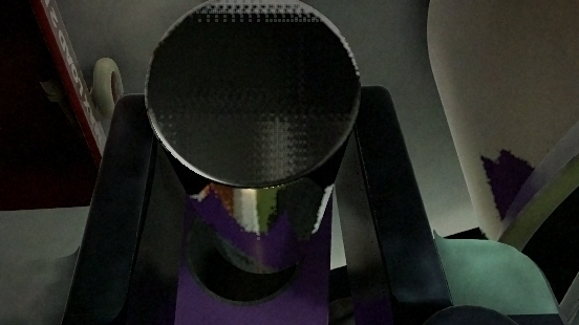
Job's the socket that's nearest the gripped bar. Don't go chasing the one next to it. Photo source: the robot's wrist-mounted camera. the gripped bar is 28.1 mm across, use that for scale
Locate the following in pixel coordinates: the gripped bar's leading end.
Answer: (263, 219)

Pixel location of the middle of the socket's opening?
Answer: (245, 246)

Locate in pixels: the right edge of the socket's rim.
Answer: (299, 236)

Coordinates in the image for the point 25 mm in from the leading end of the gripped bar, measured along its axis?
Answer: (261, 193)

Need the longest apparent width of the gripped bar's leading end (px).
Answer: 110

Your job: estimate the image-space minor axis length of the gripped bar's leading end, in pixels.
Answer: 106

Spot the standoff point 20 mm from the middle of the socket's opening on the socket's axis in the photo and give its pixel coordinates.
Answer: (240, 223)

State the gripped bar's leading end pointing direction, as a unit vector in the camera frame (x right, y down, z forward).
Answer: [-0.01, 0.27, 0.96]

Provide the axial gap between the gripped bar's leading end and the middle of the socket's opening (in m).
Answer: 0.0209

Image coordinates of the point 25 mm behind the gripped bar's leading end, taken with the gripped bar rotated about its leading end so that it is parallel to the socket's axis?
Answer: (259, 180)

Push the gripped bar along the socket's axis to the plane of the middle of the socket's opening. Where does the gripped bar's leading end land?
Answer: (266, 243)

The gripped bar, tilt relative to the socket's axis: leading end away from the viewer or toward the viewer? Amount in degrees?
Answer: 7° away

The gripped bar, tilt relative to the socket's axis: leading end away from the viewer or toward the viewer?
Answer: Away

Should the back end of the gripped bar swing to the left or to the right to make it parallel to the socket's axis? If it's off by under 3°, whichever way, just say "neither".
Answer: neither
